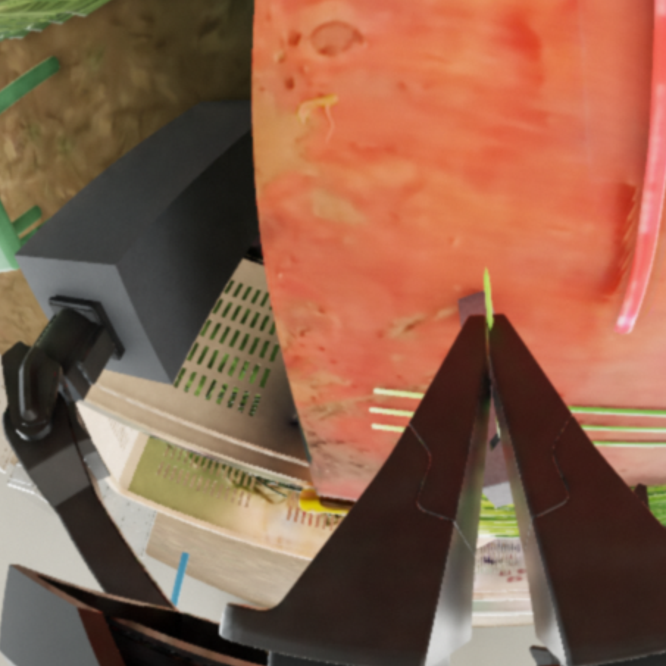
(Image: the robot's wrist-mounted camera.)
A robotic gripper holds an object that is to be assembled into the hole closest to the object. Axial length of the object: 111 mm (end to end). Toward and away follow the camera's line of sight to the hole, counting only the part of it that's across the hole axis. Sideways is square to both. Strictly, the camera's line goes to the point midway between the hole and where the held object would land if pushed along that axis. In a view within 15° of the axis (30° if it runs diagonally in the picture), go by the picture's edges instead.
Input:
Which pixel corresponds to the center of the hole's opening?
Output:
(494, 441)

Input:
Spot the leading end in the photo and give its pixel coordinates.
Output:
(499, 436)

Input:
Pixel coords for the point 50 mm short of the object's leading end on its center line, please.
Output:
(496, 394)

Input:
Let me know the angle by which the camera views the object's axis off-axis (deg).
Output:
15°

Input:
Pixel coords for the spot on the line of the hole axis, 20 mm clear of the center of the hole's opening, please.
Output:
(479, 417)

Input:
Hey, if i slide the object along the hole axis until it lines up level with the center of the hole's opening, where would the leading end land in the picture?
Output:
(501, 439)

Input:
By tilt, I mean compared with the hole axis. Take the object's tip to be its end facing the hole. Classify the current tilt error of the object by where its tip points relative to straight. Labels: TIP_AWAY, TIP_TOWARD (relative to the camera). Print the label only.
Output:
TIP_AWAY
